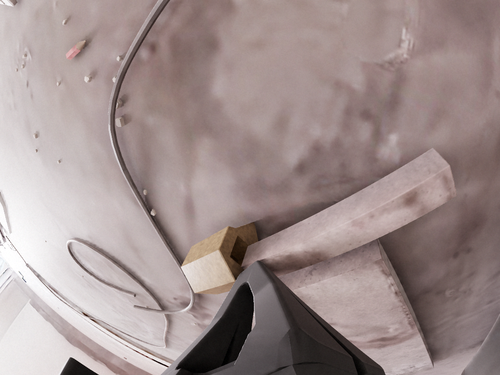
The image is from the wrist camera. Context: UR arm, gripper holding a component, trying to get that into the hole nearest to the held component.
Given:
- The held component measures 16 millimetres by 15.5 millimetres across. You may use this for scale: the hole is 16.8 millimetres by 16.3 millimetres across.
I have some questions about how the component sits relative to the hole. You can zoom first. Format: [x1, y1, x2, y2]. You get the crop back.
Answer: [220, 180, 380, 340]
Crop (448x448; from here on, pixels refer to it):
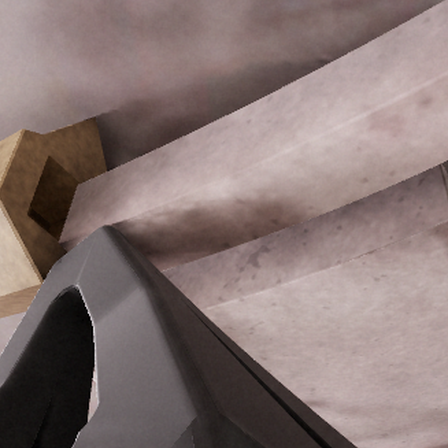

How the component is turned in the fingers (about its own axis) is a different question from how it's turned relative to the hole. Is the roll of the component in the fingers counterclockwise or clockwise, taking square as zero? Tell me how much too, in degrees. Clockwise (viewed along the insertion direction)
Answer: Counterclockwise, 1.1°

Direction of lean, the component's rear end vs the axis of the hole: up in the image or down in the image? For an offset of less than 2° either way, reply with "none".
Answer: none

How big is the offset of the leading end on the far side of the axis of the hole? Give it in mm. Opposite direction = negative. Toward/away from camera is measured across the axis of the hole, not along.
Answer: 3

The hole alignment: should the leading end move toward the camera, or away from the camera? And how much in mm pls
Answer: Toward, 3 mm

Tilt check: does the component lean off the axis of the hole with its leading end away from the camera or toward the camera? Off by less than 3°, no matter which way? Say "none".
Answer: none

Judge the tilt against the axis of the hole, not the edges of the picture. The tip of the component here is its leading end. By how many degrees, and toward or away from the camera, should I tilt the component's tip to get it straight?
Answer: 1.6 degrees, toward the camera.
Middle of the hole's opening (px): x=66, y=208
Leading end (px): x=94, y=235
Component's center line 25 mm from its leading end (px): x=195, y=196
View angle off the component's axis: 50.1°
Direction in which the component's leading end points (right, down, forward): [-0.71, 0.47, 0.53]
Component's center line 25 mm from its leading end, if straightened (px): x=196, y=194
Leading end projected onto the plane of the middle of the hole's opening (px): x=89, y=237
